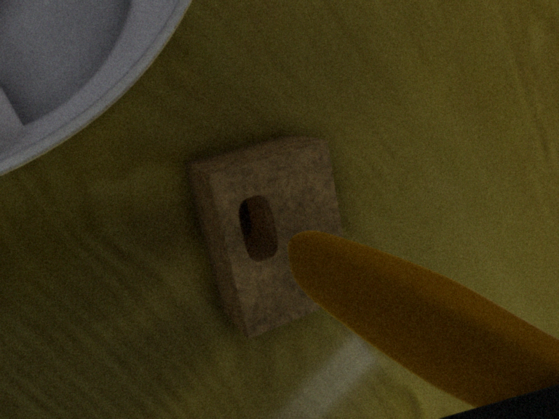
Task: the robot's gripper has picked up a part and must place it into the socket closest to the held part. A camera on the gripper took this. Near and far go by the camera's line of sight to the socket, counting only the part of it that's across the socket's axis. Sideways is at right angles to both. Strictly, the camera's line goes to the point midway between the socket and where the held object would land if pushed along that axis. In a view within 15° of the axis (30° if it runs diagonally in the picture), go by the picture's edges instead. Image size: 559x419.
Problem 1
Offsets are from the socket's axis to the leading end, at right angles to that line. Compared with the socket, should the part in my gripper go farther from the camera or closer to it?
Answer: It should go farther from the camera.

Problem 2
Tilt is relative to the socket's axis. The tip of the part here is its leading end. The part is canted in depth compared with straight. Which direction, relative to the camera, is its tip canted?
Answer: Toward the camera

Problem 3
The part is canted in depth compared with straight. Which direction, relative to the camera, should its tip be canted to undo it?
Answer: Away from the camera

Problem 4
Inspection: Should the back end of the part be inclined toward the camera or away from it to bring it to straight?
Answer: The back end should be inclined 10° toward the camera.
